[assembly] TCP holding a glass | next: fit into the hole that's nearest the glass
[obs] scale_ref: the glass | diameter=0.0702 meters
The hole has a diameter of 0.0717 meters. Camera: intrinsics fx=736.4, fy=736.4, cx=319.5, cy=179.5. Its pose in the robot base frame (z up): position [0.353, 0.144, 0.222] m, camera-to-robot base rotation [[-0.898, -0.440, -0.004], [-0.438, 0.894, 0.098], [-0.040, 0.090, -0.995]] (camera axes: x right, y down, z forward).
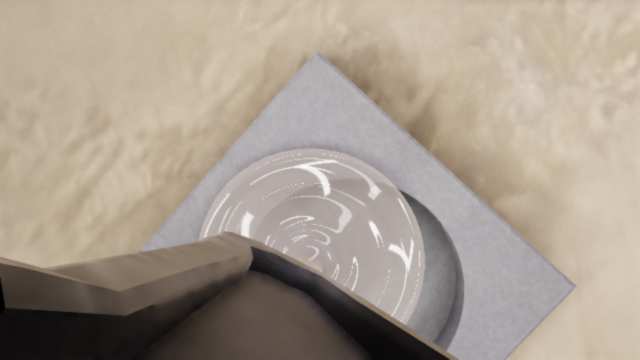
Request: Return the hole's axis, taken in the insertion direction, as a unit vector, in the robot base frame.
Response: [0.00, 0.00, -1.00]
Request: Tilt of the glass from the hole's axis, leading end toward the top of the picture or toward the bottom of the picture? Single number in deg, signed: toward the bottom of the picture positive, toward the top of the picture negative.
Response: 0.0
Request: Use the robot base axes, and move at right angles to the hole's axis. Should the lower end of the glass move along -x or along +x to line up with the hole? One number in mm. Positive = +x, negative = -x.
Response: -15.5
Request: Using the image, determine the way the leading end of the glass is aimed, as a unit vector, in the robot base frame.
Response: [-0.02, -0.01, -1.00]
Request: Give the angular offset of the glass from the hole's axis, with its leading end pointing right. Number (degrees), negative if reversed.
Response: 1.0
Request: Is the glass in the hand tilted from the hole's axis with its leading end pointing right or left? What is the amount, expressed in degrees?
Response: right, 1.0 deg
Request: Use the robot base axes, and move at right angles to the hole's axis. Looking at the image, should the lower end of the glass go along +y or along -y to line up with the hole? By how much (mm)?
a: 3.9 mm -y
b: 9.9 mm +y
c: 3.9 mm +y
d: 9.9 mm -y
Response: c
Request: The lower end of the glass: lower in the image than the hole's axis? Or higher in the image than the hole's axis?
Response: higher
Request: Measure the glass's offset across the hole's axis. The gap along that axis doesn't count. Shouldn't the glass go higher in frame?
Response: No
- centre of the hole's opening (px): (349, 291)
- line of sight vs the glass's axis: 12.1 deg
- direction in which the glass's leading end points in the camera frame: [0.06, -0.09, 0.99]
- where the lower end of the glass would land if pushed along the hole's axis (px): (311, 259)
